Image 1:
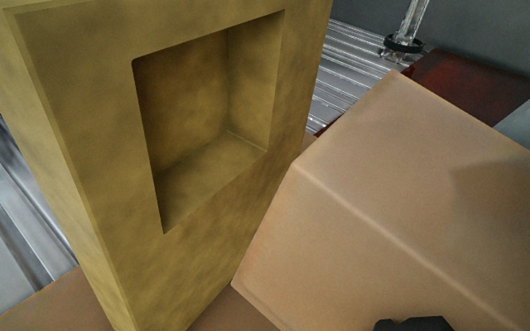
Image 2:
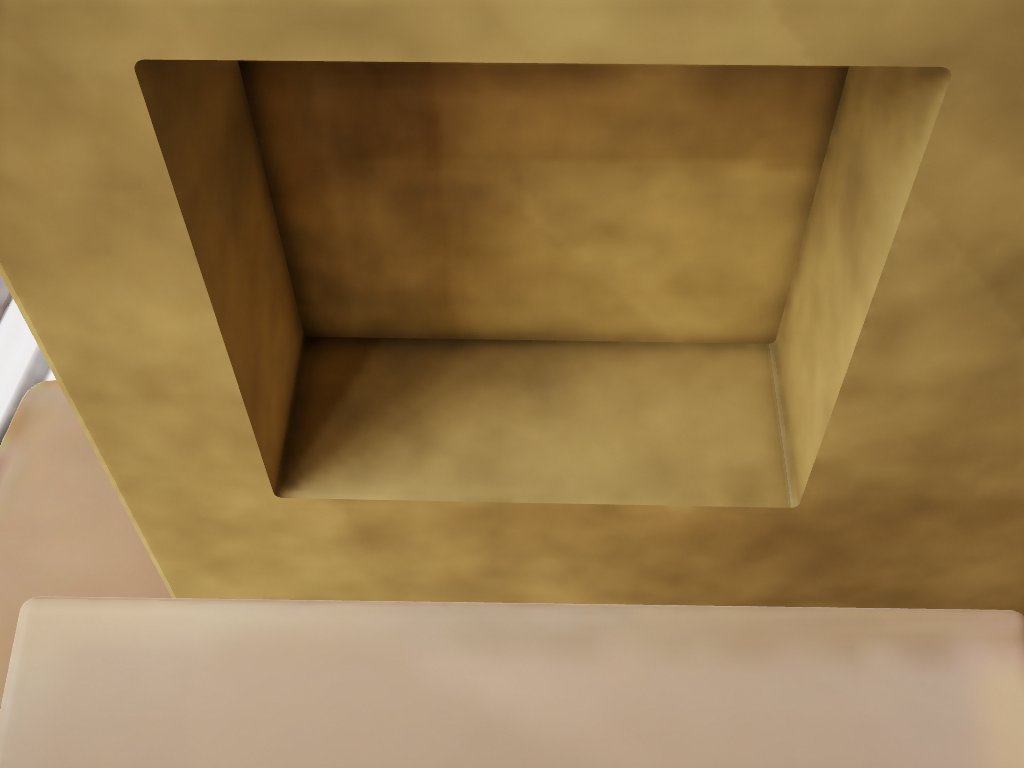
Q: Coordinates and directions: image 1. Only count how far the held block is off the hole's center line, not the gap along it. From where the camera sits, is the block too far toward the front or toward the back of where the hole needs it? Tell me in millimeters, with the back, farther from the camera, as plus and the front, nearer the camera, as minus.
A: +2 mm

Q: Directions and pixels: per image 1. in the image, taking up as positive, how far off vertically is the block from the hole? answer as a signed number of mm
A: -3 mm

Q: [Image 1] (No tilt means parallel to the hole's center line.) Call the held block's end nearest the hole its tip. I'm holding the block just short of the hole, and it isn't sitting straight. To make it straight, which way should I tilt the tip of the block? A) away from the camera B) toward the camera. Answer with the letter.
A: A

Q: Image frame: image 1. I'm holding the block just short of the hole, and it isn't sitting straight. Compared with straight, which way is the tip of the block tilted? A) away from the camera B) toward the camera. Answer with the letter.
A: B

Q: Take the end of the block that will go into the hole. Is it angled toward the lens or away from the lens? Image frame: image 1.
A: Toward the lens

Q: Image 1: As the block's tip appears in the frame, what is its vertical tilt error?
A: Tip tilted up

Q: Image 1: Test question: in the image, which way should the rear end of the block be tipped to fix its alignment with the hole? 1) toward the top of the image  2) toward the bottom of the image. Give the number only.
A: 1

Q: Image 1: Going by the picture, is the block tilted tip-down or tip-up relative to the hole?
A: tip-up
